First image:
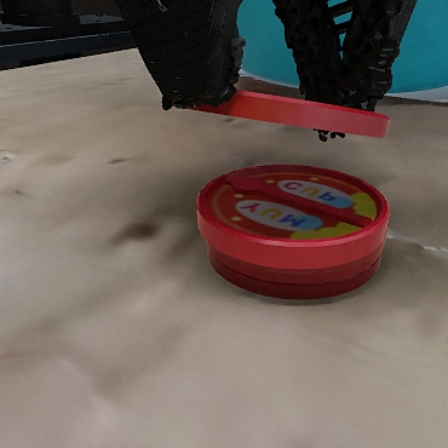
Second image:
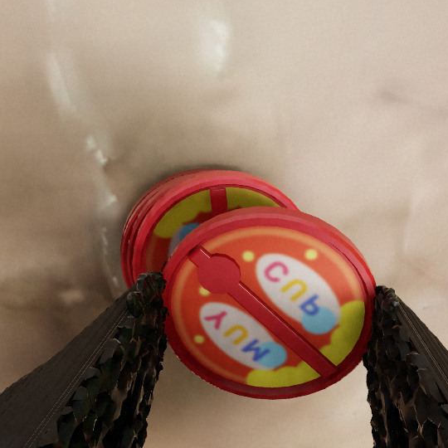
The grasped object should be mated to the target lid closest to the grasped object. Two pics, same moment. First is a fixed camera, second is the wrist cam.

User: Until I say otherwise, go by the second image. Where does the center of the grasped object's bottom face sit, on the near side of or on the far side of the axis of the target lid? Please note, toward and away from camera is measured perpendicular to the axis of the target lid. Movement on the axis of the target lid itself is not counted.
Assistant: far side
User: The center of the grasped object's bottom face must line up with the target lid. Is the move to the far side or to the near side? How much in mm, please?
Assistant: near side, 3.2 mm
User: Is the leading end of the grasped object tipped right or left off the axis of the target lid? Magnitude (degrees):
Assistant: right, 15°
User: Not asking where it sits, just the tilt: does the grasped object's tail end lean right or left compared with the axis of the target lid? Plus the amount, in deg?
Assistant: left, 15°
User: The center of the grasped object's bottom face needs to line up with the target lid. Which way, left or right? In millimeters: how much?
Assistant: left, 5.7 mm
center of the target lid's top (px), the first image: (293, 196)
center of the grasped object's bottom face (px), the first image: (276, 120)
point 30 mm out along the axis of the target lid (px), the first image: (300, 70)
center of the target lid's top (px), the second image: (225, 265)
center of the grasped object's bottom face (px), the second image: (265, 305)
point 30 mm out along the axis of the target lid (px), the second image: (246, 327)
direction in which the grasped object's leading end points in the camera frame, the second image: [0.11, -0.39, 0.92]
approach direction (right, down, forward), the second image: [-0.15, -0.31, 0.94]
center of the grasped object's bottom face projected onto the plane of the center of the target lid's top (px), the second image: (248, 267)
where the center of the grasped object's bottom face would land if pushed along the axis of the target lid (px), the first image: (273, 203)
